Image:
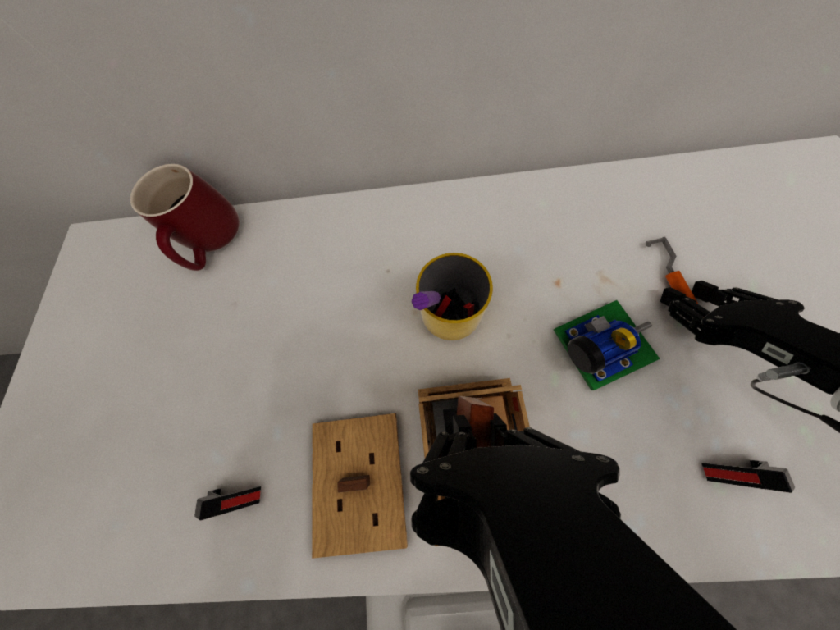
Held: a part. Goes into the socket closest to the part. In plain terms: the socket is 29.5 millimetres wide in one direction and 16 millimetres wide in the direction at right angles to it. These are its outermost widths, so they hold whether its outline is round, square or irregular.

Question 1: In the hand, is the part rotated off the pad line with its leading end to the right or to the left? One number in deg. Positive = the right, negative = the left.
2
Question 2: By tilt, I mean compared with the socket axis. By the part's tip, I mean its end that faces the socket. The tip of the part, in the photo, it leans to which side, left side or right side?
left
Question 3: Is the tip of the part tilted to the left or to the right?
The tip is tilted to the left.
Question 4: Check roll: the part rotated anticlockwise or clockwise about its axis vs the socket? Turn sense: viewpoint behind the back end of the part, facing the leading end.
Clockwise
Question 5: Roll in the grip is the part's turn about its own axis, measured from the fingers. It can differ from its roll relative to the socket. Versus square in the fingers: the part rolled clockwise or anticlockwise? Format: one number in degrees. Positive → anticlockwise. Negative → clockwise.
-10
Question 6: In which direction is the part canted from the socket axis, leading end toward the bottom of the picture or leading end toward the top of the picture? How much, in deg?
6° up
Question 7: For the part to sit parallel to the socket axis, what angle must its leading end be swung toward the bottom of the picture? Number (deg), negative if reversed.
6
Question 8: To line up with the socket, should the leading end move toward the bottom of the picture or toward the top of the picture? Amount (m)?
0.0105 m down
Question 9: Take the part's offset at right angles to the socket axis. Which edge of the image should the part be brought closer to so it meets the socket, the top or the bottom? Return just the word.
bottom
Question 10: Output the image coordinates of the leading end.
(465, 414)
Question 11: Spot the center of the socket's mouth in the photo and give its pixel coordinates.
(454, 426)
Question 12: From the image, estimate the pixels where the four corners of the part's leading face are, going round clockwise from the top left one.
(458, 395), (475, 397), (472, 432), (454, 430)
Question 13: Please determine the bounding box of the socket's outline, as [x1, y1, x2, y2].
[442, 407, 466, 445]
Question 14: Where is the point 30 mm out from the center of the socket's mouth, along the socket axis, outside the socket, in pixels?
(456, 430)
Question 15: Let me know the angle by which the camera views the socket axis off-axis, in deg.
5
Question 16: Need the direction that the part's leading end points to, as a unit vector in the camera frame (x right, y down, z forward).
[-0.01, 0.20, 0.98]
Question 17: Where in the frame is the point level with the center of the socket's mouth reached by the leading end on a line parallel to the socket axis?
(464, 413)
